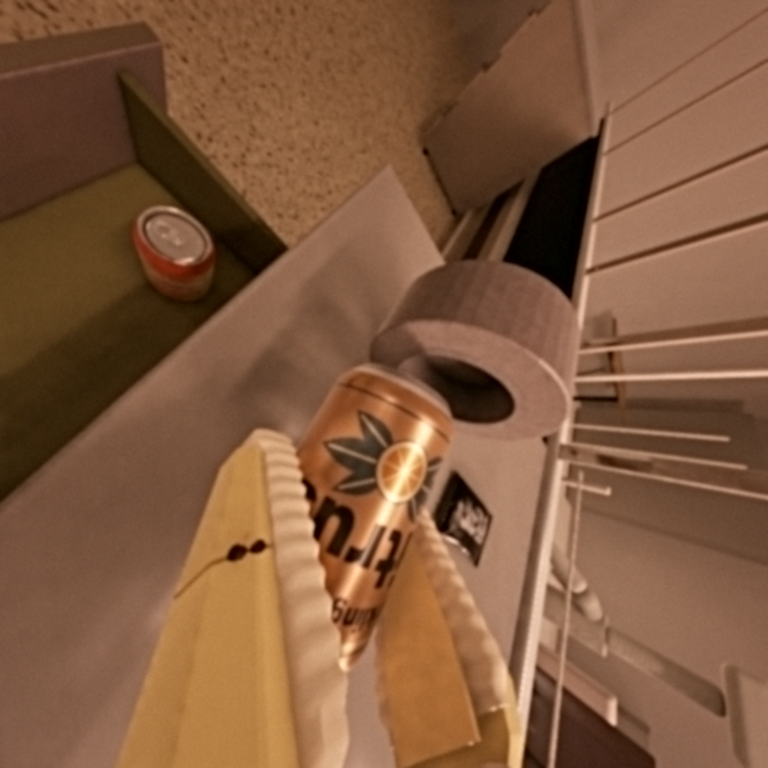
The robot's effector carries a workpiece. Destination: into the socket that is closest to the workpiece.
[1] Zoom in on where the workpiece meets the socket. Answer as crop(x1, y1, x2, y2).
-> crop(180, 220, 610, 650)
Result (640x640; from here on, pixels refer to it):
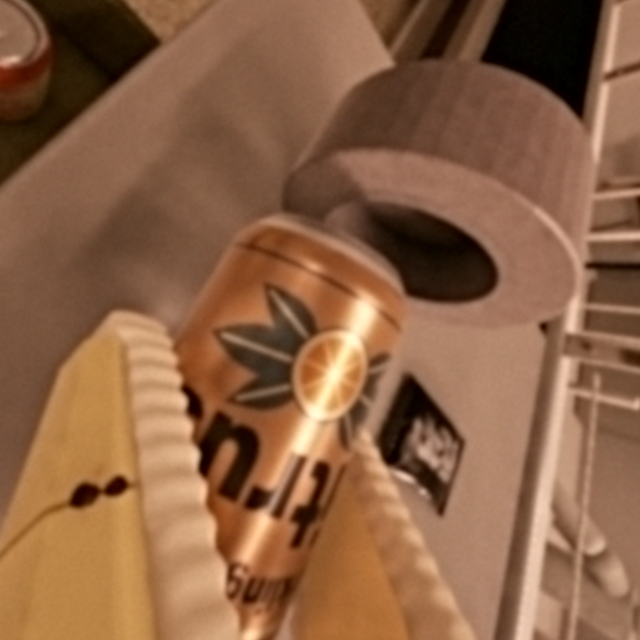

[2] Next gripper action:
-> Tilt the workpiece's rear end 9° to the near side, pivoting on its leading end. Shift the workpiece 24.5 mm right and 7.3 mm to the far side. Then push it straight in.
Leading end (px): (331, 254)
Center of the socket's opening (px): (402, 259)
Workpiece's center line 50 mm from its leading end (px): (264, 386)
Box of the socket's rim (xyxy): [325, 201, 499, 304]
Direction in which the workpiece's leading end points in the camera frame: [0.46, -0.85, 0.27]
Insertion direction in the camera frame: [0.45, -0.79, 0.41]
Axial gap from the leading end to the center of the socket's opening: 14.1 mm
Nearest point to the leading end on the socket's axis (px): (390, 290)
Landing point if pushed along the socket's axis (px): (347, 224)
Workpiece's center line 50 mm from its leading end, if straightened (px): (263, 386)
